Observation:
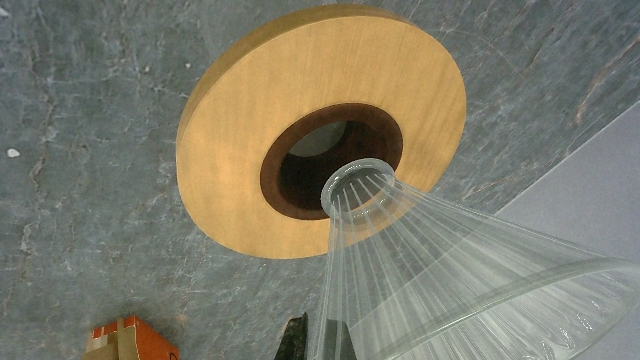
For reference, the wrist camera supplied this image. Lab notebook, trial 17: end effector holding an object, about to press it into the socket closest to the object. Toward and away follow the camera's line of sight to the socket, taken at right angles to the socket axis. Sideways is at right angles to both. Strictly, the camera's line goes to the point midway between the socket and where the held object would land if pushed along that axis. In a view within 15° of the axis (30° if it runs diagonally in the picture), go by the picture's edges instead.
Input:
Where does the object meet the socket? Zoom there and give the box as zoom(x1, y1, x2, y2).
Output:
zoom(200, 30, 530, 360)
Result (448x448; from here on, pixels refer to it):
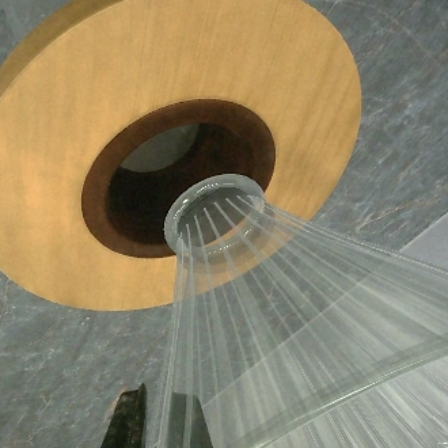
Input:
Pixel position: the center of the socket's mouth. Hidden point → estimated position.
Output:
[183, 189]
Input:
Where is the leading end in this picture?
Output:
[214, 216]
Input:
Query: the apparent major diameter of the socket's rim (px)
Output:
155
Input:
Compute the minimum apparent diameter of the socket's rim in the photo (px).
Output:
106
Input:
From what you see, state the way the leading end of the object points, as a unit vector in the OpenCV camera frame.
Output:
[-0.30, -0.62, 0.72]
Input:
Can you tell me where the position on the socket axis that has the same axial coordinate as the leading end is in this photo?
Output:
[188, 200]
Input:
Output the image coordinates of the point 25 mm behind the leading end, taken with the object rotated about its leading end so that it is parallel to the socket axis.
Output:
[248, 277]
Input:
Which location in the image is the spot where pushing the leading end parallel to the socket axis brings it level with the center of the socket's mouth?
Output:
[207, 205]
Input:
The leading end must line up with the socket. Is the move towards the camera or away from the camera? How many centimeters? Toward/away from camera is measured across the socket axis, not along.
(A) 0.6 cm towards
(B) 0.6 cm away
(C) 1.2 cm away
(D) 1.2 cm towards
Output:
D
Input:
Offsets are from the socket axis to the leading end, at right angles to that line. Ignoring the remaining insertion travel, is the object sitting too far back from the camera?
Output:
Yes.
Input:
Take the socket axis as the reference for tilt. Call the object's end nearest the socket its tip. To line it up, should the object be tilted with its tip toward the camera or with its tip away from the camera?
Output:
Tilt it 3.4° with its tip toward the camera.
